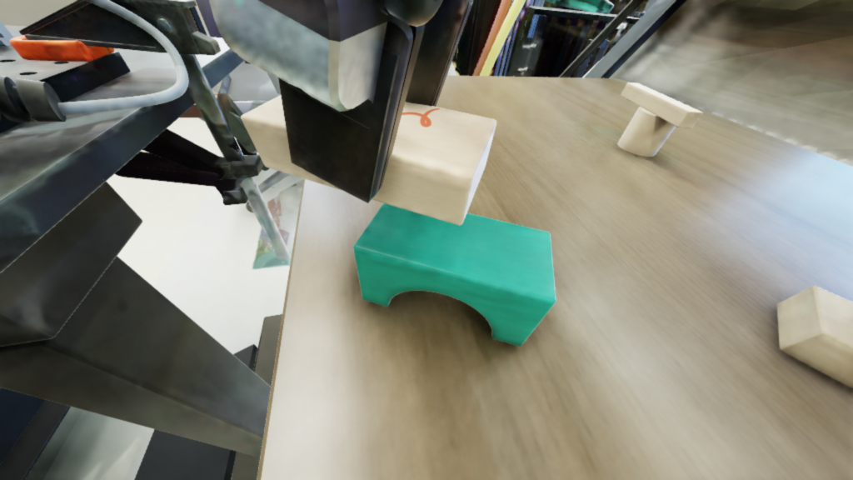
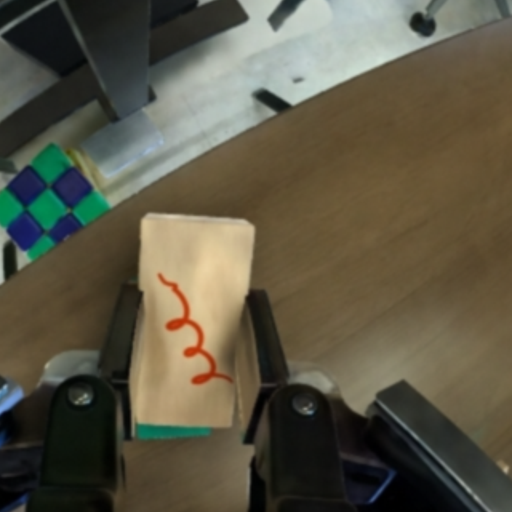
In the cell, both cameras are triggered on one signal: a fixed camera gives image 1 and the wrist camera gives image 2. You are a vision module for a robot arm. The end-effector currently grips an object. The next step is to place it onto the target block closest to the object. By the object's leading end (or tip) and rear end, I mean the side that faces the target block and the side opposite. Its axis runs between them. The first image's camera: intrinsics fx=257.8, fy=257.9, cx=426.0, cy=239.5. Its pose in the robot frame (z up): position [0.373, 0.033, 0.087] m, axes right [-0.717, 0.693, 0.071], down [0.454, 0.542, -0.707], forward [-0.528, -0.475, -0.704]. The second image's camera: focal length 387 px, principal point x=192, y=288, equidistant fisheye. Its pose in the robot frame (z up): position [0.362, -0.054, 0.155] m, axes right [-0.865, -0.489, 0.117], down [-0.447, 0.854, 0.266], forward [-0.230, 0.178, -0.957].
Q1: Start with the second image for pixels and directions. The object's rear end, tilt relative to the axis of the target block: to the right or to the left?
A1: left
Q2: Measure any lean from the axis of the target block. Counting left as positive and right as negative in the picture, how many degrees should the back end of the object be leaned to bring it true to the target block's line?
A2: -5°
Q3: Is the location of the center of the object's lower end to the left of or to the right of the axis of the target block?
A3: right
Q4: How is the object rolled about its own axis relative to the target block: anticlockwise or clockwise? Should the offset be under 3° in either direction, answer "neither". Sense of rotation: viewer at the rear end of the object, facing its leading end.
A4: clockwise
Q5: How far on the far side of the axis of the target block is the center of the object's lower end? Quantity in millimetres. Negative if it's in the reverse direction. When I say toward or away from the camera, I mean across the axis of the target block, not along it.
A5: -27.1
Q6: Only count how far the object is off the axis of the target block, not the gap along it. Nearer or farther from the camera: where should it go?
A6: farther
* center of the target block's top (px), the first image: x=458, y=238
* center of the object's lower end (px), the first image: x=379, y=167
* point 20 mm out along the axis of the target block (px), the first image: x=470, y=185
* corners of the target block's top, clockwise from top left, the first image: x=388, y=192, x=551, y=230, x=558, y=304, x=350, y=247
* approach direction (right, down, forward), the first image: [-0.07, 0.71, 0.70]
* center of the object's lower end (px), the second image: x=189, y=316
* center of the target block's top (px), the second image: x=172, y=374
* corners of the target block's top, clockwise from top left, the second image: x=125, y=297, x=214, y=294, x=211, y=435, x=137, y=440
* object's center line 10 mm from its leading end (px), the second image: x=189, y=328
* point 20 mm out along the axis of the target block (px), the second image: x=176, y=403
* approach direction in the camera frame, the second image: [-0.12, -0.27, 0.96]
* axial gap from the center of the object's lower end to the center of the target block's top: 16.5 mm
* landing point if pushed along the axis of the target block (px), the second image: x=183, y=299
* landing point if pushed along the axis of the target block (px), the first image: x=381, y=210
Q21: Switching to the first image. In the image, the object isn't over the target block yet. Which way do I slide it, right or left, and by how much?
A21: Right, 26.1 mm
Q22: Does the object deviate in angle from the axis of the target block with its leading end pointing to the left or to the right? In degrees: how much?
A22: right, 1°
